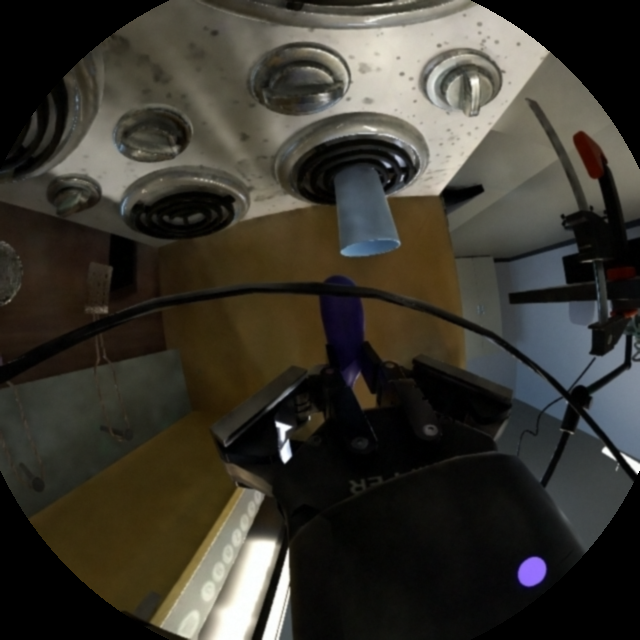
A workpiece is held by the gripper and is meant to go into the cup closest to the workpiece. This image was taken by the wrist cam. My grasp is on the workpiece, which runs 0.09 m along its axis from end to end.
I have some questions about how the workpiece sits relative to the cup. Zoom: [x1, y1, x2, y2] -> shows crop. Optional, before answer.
[240, 200, 500, 460]
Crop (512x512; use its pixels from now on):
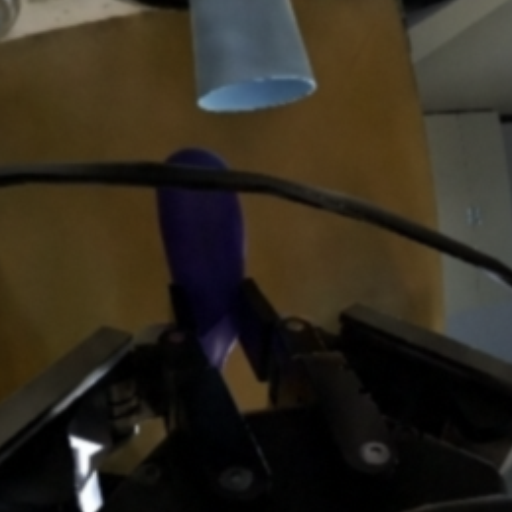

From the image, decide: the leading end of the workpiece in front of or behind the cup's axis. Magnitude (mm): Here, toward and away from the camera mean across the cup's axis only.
Hard to tell from this view: probably between 15 mm in front and 1 mm in front. I'd look again from closer, or from another side.

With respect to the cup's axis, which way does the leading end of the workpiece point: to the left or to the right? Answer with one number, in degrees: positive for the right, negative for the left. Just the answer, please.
-2

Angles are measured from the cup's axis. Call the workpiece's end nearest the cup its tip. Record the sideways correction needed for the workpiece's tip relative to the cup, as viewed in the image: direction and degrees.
Right, 2°

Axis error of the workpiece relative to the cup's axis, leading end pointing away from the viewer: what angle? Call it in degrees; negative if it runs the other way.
14

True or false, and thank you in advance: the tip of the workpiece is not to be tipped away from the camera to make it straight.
True

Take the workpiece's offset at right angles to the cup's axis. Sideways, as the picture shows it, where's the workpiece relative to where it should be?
Too far left

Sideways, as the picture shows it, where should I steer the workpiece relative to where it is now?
Further right
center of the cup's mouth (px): (257, 95)
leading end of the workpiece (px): (188, 150)
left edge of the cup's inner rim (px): (199, 103)
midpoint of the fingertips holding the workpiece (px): (209, 301)
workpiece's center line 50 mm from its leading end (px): (208, 277)
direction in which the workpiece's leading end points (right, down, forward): [-0.13, -0.97, 0.22]
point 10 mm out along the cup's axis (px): (261, 119)
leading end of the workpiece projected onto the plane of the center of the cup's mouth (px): (181, 103)
